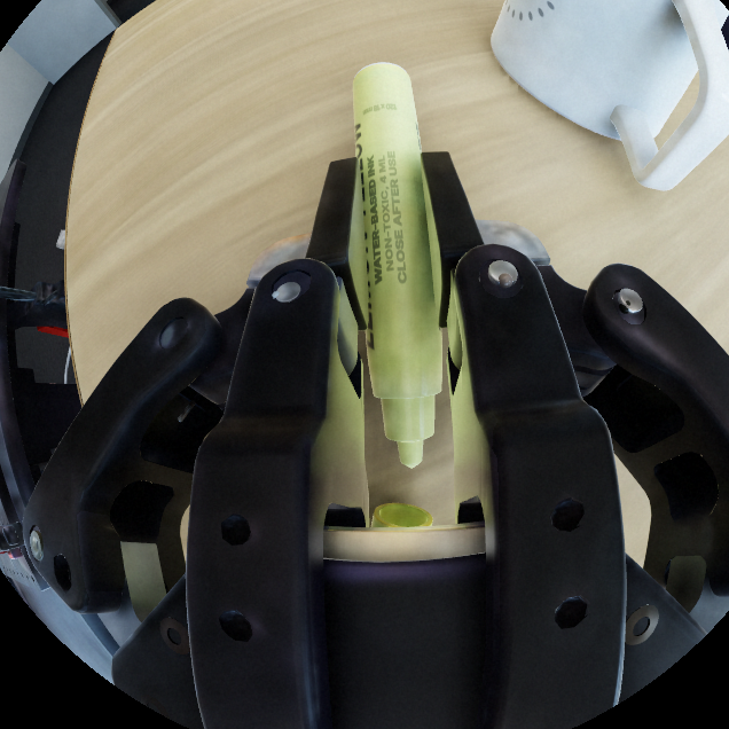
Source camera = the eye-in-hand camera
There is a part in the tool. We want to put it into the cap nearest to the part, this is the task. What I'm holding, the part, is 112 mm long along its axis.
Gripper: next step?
Swing the part's rear end 11.5° right and 4.4° away from the camera, pivoting on its leading end. Move the part 3 mm away from the camera. Then push it straight in.
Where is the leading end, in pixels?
(411, 468)
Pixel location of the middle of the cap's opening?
(403, 515)
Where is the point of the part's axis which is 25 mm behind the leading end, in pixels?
(405, 368)
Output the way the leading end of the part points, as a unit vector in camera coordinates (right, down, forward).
[0.07, 0.99, -0.11]
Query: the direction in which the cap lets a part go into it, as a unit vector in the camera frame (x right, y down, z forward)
[-0.14, 0.98, -0.15]
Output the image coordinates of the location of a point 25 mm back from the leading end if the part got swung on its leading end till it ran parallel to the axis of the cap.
(427, 368)
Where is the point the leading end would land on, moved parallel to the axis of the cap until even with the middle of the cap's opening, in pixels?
(401, 520)
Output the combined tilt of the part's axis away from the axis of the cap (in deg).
12.3°
